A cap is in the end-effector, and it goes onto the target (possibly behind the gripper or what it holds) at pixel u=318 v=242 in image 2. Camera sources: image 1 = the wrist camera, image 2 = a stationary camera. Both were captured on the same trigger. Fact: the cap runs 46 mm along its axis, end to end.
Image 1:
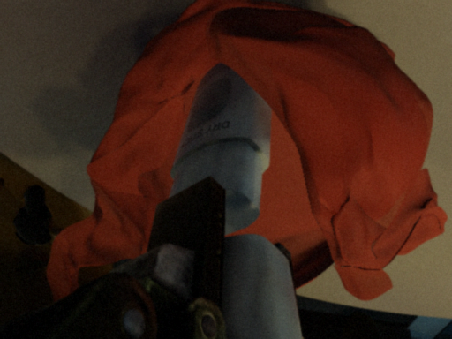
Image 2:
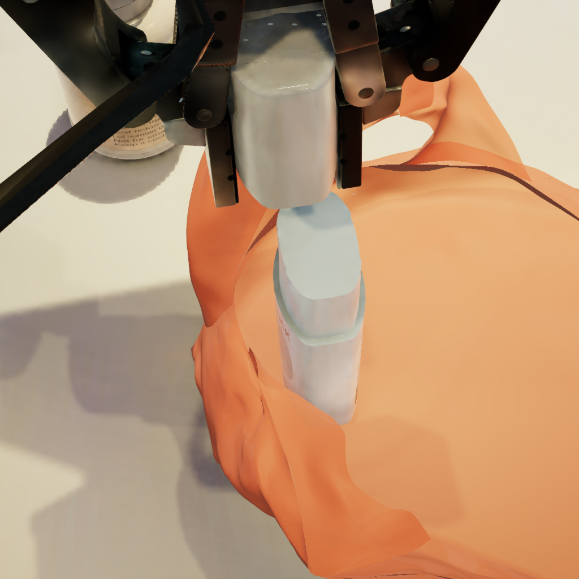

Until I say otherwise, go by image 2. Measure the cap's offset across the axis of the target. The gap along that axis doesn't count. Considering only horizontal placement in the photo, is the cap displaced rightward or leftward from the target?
It's displaced leftward.
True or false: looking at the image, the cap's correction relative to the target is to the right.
True
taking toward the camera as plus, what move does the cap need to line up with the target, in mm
+12.4 mm
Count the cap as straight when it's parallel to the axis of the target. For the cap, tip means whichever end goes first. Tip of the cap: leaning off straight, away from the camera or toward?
Toward
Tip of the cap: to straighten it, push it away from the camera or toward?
Away
